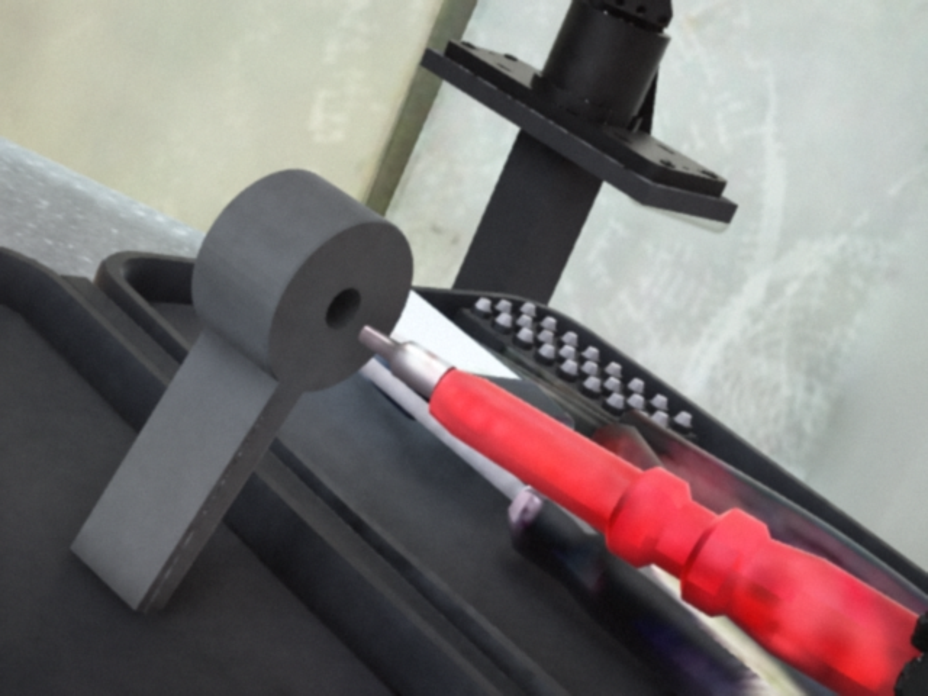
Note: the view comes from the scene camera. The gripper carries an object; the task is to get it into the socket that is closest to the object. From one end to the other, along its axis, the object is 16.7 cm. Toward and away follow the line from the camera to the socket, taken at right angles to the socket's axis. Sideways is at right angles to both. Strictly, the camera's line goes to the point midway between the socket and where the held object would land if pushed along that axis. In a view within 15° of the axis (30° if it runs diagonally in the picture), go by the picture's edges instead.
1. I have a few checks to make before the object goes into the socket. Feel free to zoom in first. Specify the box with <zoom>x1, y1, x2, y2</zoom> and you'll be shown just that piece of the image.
<zoom>250, 220, 500, 470</zoom>
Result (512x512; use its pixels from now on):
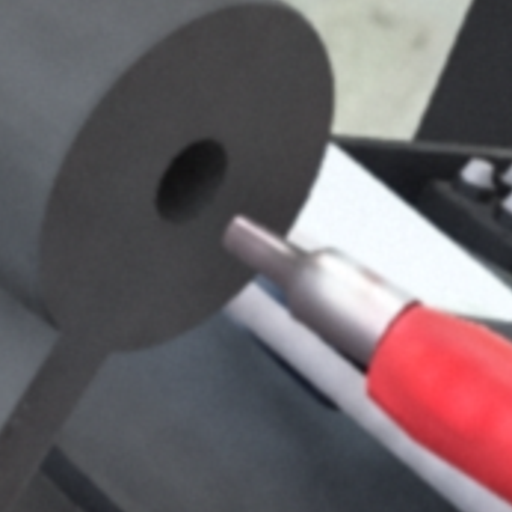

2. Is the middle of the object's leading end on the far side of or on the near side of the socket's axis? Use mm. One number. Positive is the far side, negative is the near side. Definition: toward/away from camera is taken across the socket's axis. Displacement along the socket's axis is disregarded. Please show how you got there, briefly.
Leading end at (233, 231), socket at (191, 181)
Gap along the axis ≈ 3.5 mm
Pushed straight in, it lands at (204, 210)
Its miss has a component of 27.4 px to the far side
Scale that way ≈ 7.29 px/mm
Offset = 27.4 / 7.29 = 3.8 mm
Final answer: 3.8

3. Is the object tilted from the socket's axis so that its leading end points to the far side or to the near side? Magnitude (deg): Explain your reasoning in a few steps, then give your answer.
If it were straight, the object would be seen about 55° from end-on
It's seen about 66° from end-on
Its tail end leans 66 - 55 = 11° to the far side, so its leading end points to the near side
Final answer: 11° to the near side
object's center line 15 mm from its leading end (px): (382, 322)
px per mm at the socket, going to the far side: 7.4
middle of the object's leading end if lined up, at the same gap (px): (221, 202)
